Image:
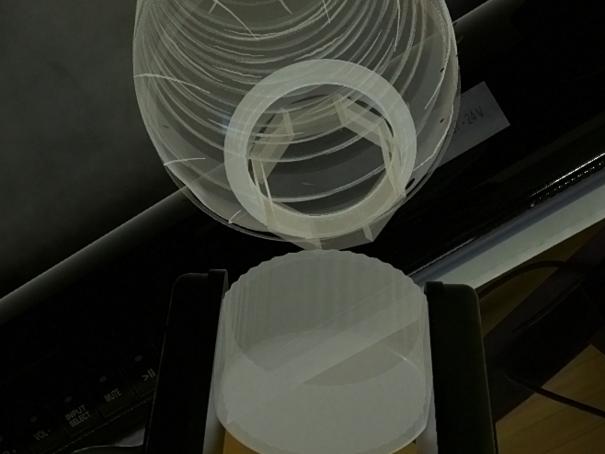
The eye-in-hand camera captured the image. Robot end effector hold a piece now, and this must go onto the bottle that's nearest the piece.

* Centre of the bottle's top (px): [331, 189]
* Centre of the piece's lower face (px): [325, 326]
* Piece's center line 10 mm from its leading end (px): [324, 384]
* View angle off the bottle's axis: 29 degrees
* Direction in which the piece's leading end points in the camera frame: [0.02, -0.70, 0.71]
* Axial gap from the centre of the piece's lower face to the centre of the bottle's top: 27 mm
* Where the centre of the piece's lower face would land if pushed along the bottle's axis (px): [302, 228]

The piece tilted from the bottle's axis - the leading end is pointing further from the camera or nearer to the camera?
Nearer

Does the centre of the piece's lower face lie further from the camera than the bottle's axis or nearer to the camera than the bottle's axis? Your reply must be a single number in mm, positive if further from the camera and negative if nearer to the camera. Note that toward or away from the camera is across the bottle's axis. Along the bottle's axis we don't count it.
5

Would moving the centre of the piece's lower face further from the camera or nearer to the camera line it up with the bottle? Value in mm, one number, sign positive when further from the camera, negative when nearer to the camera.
-5

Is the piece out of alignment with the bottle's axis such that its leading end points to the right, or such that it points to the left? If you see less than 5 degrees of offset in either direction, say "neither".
Right

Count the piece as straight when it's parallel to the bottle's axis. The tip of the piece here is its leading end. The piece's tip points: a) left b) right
b
